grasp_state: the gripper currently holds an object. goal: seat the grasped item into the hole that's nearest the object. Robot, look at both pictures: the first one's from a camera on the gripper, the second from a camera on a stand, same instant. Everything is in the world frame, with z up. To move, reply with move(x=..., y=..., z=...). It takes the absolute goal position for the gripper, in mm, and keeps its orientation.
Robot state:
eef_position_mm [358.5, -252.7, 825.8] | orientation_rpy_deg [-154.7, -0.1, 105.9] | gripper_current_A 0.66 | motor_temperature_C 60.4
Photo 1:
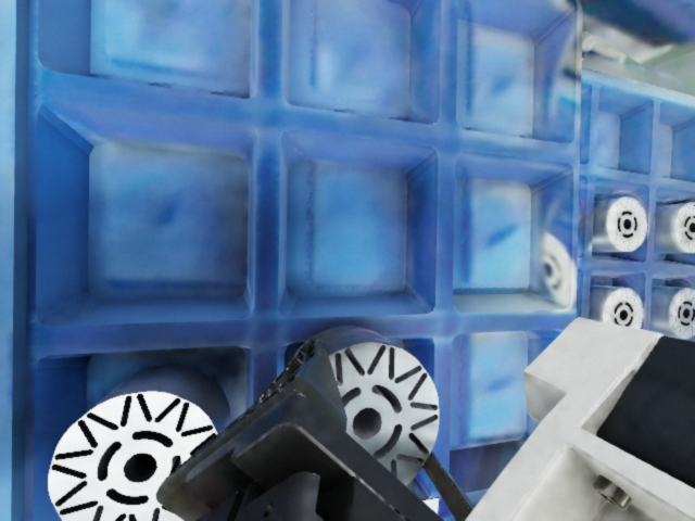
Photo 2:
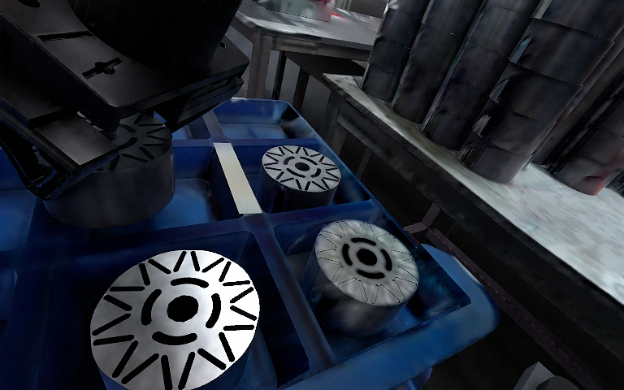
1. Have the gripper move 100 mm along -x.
move(x=258.5, y=-252.7, z=825.8)
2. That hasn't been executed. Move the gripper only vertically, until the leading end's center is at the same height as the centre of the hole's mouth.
move(x=358.5, y=-252.7, z=821.0)
